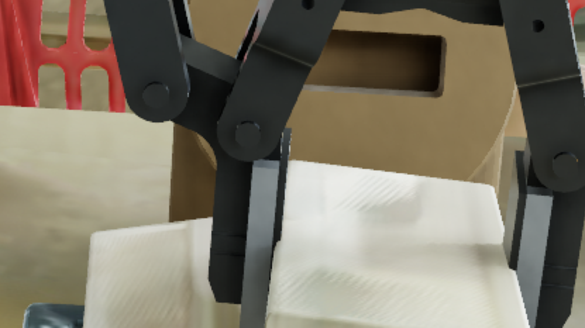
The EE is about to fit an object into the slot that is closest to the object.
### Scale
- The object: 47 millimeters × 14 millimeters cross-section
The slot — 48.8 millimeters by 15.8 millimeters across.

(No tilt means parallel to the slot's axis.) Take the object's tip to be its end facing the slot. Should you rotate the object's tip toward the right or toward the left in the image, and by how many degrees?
Toward the left, 3°

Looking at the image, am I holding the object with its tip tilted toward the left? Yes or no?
No

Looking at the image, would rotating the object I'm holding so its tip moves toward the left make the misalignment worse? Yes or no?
No

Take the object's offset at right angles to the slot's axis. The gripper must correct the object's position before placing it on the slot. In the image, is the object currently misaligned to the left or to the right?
To the right

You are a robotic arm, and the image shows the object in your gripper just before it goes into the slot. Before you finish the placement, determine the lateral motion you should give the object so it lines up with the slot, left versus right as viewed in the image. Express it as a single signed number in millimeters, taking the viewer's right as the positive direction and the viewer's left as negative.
-4.9 mm

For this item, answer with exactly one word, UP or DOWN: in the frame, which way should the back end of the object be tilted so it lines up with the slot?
UP

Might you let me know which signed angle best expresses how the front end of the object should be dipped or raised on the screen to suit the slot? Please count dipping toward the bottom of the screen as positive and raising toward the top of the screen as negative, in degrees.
+3°

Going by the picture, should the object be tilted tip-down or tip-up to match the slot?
tip-down

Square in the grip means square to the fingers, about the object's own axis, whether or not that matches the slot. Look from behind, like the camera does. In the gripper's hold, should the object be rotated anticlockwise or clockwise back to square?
It should be rotated anticlockwise by 2 degrees.

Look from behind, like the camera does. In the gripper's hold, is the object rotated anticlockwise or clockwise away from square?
It's rotated clockwise by 2 degrees.

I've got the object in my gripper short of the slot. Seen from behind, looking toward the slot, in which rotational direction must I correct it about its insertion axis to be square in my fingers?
Counter-clockwise

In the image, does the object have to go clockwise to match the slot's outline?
No.

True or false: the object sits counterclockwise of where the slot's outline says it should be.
False.

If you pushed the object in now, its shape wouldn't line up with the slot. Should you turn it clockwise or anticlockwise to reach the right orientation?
Turn it anticlockwise.

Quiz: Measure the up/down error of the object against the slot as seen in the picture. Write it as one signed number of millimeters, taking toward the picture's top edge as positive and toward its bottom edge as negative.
-24.0 mm
